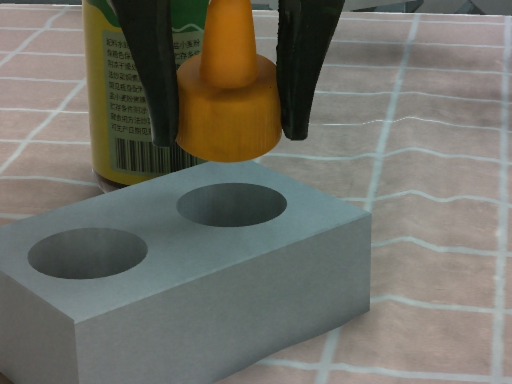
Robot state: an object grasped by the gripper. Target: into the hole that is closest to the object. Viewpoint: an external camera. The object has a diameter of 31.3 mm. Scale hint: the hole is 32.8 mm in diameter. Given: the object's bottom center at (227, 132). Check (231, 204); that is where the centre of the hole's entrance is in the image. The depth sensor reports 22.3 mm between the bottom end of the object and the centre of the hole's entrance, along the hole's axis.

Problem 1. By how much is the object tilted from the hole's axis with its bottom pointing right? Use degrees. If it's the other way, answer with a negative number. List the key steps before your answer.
Bottom at (227, 132)
30 mm back along its center line: (227, 41)
If it were straight, that would be at (225, 31)
The difference has a component of 2.3 px right
At about 3.61 px/mm, that's 2.3 / 3.61 = 0.6 mm
Its tail end leans asin(0.6 / 30) = 1° that way, so its bottom points left
Answer: -1
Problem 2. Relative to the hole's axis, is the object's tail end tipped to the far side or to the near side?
Near side
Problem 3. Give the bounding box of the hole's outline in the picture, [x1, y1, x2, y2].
[176, 182, 287, 227]
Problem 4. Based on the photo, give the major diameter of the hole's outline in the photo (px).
111 px
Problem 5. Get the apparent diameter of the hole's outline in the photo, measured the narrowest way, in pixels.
44 px
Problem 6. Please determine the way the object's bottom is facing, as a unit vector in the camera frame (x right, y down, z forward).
[-0.01, 0.80, 0.59]
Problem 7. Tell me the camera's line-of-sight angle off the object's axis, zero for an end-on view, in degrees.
56°
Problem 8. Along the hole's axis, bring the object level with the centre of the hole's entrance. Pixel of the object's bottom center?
(229, 203)
